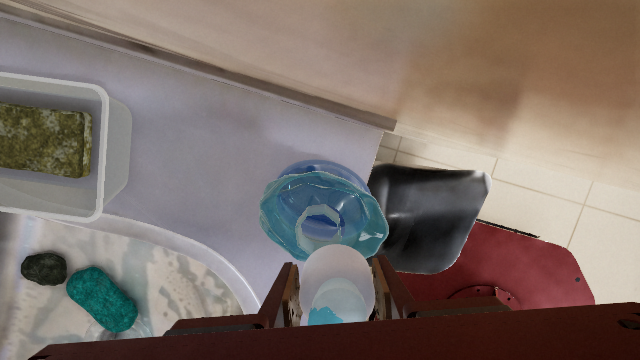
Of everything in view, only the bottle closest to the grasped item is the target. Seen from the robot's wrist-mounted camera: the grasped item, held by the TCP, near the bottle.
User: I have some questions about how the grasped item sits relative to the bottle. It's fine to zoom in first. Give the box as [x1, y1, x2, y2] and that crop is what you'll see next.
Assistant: [240, 160, 420, 340]
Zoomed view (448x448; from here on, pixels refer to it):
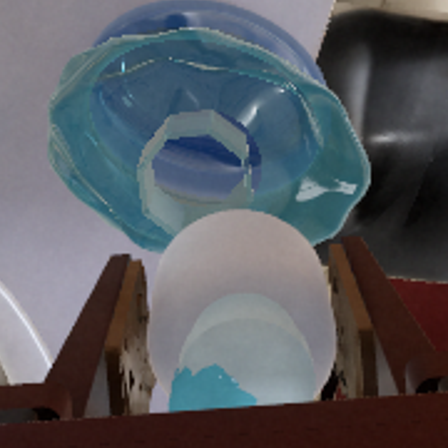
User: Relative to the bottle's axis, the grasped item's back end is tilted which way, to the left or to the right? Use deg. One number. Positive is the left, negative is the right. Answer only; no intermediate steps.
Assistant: -0.4
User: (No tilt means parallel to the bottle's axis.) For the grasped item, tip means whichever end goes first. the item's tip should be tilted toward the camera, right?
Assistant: no
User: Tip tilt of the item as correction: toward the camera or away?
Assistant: As correction, the tip should be tilted 1.7° away from the camera.
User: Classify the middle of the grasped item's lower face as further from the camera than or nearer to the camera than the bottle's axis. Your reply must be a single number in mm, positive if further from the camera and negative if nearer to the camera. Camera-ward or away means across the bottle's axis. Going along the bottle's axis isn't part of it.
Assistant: +10
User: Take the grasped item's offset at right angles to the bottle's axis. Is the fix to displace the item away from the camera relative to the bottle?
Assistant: No
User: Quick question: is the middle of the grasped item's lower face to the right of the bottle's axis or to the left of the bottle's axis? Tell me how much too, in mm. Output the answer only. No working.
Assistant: right, 10 mm
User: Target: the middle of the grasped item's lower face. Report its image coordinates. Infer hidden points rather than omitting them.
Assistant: (239, 292)
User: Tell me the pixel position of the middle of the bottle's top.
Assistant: (195, 185)
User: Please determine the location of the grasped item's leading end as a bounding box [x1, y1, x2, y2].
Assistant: [154, 210, 325, 372]
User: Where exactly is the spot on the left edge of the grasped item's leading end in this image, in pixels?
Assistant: (153, 288)
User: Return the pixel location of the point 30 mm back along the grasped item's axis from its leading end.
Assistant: (242, 371)
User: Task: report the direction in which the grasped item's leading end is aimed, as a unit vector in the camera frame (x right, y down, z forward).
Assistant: [0.02, -0.17, 0.99]
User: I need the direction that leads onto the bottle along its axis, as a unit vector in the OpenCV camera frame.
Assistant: [0.03, -0.14, 0.99]
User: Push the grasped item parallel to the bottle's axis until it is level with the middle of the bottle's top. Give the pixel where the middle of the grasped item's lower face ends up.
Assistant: (238, 232)
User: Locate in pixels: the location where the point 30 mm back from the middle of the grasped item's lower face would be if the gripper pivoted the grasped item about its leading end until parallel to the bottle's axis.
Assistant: (241, 365)
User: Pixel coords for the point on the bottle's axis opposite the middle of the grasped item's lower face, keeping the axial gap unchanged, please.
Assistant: (188, 236)
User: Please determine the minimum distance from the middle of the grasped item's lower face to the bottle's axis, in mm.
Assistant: 14 mm
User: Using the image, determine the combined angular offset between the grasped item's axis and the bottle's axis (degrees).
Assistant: 1.8°
